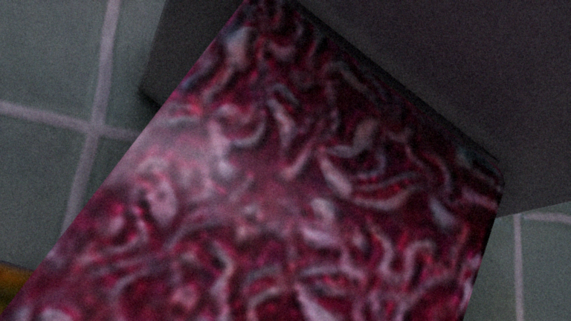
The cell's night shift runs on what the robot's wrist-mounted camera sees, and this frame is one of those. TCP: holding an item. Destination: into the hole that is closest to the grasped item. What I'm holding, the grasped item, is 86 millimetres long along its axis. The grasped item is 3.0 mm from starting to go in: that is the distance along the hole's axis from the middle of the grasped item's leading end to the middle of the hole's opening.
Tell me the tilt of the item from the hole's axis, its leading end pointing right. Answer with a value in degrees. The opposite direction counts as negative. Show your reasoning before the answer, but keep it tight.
Leading end at (389, 84)
30 mm back along its center line: (317, 226)
If it were straight, that would be at (314, 226)
The difference has a component of 2.2 px right
At about 6.75 px/mm, that's 2.2 / 6.75 = 0.3 mm
Its rear end leans asin(0.3 / 30) = 1° that way, so its leading end points left
Answer: -1

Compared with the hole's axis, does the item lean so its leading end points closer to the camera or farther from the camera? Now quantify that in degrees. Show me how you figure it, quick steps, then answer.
If it were straight, the item would be seen about 51° from end-on
It's seen about 50° from end-on
Its rear end leans 51 - 50 = 1° closer to the camera, so its leading end points farther from the camera
Answer: 1 degree farther

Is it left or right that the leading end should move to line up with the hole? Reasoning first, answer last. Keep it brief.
Leading end at (389, 84), hole at (380, 72)
Gap along the axis ≈ 3.0 mm
Pushed straight in, it lands at (395, 72)
Its miss has a component of 13.4 px right
Scale that way ≈ 5.59 px/mm
Offset = 13.4 / 5.59 = 2.4 mm
Answer: left

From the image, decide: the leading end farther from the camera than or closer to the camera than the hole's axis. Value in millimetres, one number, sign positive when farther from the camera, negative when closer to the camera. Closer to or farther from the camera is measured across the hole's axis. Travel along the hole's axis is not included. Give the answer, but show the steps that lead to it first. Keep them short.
Leading end at (389, 84), hole at (380, 72)
Gap along the axis ≈ 3.0 mm
Pushed straight in, it lands at (395, 72)
Its miss has a component of 6.3 px closer to the camera
Scale that way ≈ 3.68 px/mm
Offset = 6.3 / 3.68 = 1.7 mm
Answer: -1.7

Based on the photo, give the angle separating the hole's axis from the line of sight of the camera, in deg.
50
